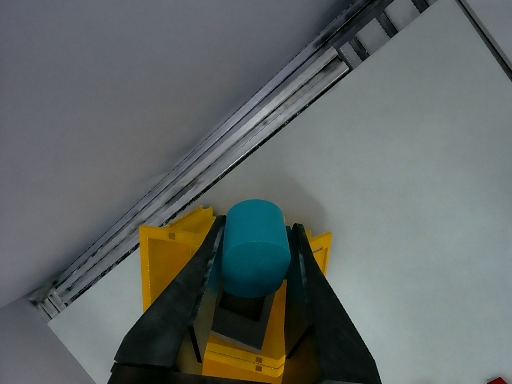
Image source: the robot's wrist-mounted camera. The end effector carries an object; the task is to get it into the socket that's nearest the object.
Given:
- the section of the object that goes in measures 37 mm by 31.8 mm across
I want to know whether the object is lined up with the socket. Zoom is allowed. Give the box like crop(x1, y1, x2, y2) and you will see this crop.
crop(120, 144, 360, 384)
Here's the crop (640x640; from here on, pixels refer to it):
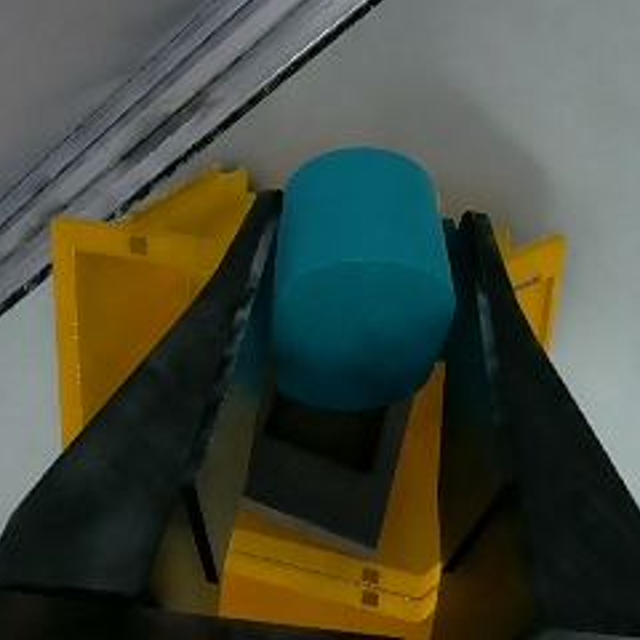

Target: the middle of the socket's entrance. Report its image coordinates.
x=330, y=400

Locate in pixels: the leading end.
x=344, y=352

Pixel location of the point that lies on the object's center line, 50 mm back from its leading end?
x=363, y=239

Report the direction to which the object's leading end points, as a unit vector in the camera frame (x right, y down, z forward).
[-0.10, 0.76, 0.64]

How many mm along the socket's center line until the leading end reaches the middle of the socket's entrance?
Hard to tell at this size: probably 57 to 82 mm. A closer look would settle it.

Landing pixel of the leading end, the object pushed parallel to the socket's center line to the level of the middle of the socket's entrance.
x=333, y=430

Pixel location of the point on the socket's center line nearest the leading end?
x=340, y=317

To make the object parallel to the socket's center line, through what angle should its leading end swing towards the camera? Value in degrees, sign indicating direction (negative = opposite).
-4.4

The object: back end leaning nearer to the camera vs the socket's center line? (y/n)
No

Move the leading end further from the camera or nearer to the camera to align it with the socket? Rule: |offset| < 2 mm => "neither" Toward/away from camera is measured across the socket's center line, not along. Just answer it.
Further

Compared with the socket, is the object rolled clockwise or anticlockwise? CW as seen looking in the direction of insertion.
Anticlockwise

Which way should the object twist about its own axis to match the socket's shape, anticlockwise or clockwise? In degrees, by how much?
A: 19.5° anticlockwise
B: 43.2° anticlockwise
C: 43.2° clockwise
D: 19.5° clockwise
D

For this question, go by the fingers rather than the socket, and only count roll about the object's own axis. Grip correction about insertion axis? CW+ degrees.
+6.1°

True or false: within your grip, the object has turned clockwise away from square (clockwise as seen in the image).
False

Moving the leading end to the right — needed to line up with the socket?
No

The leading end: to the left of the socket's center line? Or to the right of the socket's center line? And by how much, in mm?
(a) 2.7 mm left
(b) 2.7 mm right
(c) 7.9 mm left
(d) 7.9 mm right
b

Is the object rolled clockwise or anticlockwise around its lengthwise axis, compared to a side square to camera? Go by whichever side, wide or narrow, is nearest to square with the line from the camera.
Anticlockwise
